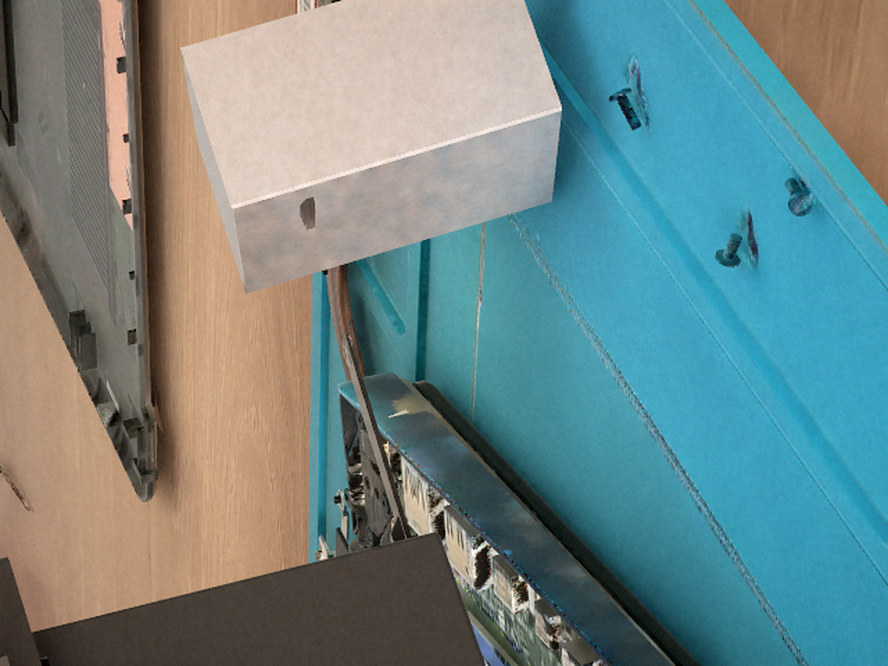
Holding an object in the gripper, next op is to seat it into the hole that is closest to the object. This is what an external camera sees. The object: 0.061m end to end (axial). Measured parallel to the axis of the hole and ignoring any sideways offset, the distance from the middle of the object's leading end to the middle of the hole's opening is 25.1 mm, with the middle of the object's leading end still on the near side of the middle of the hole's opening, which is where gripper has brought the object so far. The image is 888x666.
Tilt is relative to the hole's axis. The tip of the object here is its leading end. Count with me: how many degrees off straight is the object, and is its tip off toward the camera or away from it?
5 degrees, away from the camera.
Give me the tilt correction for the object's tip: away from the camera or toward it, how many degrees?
Toward the camera, 5°
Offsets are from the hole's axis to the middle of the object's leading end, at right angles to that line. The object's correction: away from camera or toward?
Away from the camera.
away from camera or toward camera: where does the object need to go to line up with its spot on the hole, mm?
away from camera, 1.8 mm
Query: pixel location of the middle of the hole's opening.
[307, 214]
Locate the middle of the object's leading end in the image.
[346, 348]
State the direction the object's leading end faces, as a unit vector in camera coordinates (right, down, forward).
[-0.27, -0.89, 0.36]
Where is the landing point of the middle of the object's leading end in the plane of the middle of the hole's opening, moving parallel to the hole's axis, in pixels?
[302, 212]
